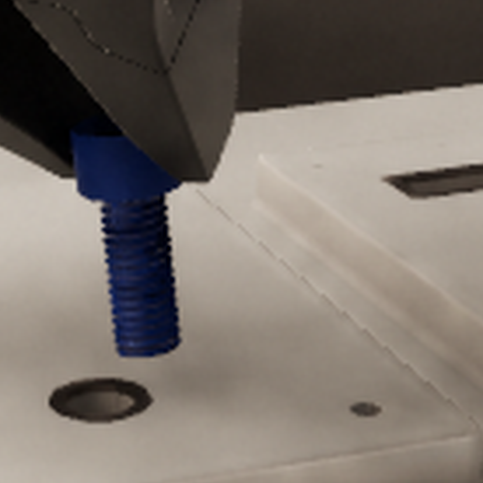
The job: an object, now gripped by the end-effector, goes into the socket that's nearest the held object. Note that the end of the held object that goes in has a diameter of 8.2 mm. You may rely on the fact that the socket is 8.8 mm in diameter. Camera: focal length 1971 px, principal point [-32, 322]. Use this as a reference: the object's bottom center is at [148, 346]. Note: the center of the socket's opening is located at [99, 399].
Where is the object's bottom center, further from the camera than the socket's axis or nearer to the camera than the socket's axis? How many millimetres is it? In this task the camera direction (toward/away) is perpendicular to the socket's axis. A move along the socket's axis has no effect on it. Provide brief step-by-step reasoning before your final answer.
Bottom at [148, 346], socket at [99, 399]
Gap along the axis ≈ 5.4 mm
Pushed straight in, it lands at [148, 386]
Its miss has a component of 12.2 px further from the camera
Scale that way ≈ 3.35 px/mm
Offset = 12.2 / 3.35 = 3.6 mm
Answer: Further, 3.6 mm
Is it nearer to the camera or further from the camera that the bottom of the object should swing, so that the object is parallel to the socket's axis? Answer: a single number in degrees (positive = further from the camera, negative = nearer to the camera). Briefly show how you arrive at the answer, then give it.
If it were straight, the object would be seen about 67° from end-on
It's seen about 70° from end-on
Its upper end leans 70 - 67 = 3° further from the camera, so its bottom points nearer to the camera
Answer: 3
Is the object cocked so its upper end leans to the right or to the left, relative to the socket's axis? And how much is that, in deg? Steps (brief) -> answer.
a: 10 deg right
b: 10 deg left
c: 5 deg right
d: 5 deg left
Bottom at [148, 346]
20 mm back along its center line: [131, 189]
If it were straight, that would be at [145, 191]
The difference has a component of 14.3 px to the left
At about 8.43 px/mm, that's 14.3 / 8.43 = 1.7 mm
Its upper end leans asin(1.7 / 20) = 5° that way, so its bottom points to the right
Answer: d
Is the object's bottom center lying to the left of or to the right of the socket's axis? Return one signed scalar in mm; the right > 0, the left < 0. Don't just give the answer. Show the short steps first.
Bottom at [148, 346], socket at [99, 399]
Gap along the axis ≈ 5.4 mm
Pushed straight in, it lands at [148, 386]
Its miss has a component of 49.4 px to the right
Scale that way ≈ 8.17 px/mm
Offset = 49.4 / 8.17 = 6.0 mm
Answer: 6.0
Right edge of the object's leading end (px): [182, 342]
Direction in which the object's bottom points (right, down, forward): [0.13, 0.94, 0.32]
